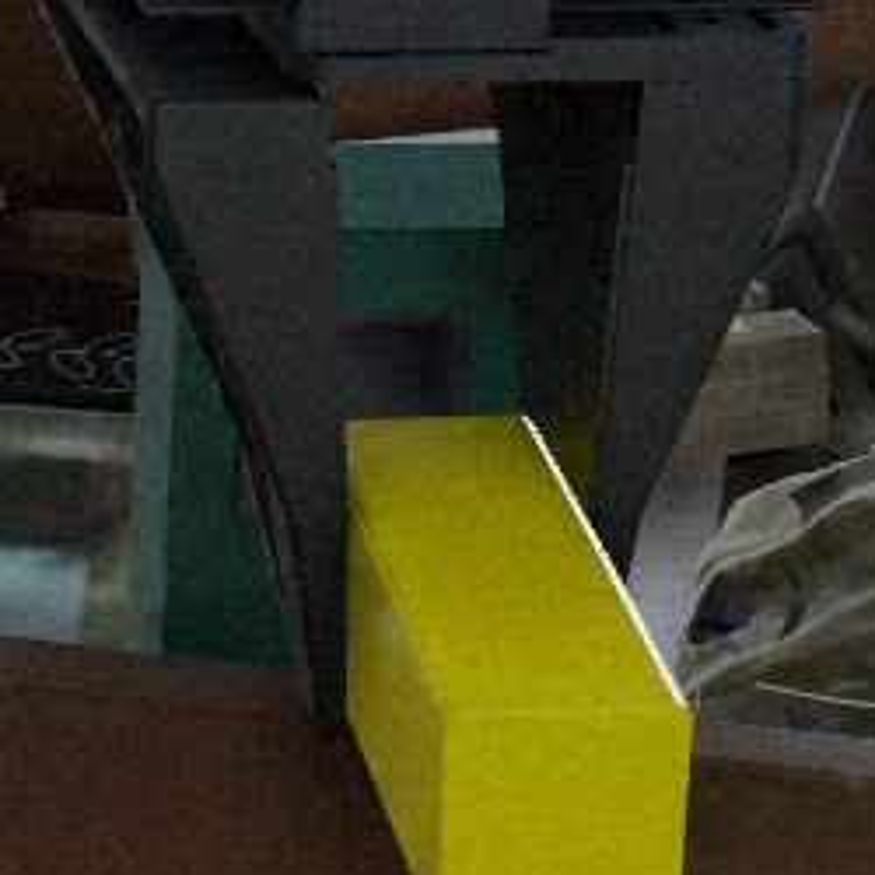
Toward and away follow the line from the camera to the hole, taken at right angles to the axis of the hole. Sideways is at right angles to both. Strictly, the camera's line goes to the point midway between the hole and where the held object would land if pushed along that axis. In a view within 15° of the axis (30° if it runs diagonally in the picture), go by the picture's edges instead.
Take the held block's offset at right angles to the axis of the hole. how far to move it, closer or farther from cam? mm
farther, 18.6 mm
